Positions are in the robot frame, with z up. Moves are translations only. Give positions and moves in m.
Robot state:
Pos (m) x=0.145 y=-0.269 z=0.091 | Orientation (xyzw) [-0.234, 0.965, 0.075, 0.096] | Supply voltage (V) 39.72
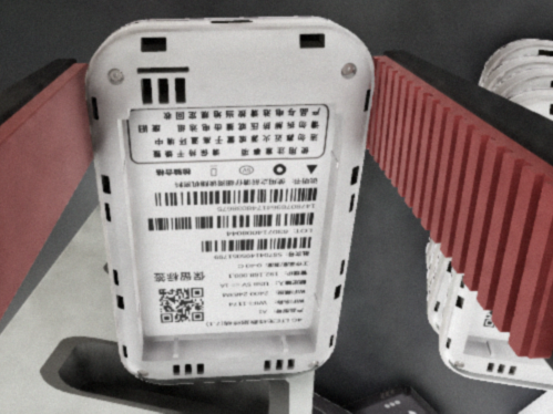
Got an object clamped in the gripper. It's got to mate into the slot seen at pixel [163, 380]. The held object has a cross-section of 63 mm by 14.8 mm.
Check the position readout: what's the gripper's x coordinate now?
0.145 m
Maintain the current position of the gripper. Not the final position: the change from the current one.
x=0.000 y=0.000 z=0.000
